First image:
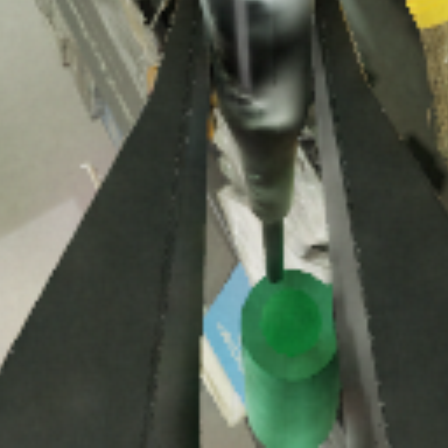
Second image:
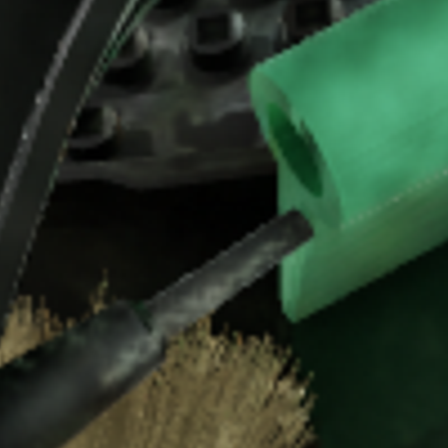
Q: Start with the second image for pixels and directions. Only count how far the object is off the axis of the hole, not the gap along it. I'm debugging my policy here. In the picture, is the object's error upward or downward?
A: Downward
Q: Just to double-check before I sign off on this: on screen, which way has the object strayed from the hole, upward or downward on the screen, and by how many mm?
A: Downward, 8.2 mm
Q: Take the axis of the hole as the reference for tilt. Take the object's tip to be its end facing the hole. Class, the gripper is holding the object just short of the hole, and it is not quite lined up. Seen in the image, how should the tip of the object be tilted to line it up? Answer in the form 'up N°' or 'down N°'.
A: down 5.6°
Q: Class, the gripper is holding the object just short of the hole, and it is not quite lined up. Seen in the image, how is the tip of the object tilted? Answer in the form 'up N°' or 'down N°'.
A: up 5.6°
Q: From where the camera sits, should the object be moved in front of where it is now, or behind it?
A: behind
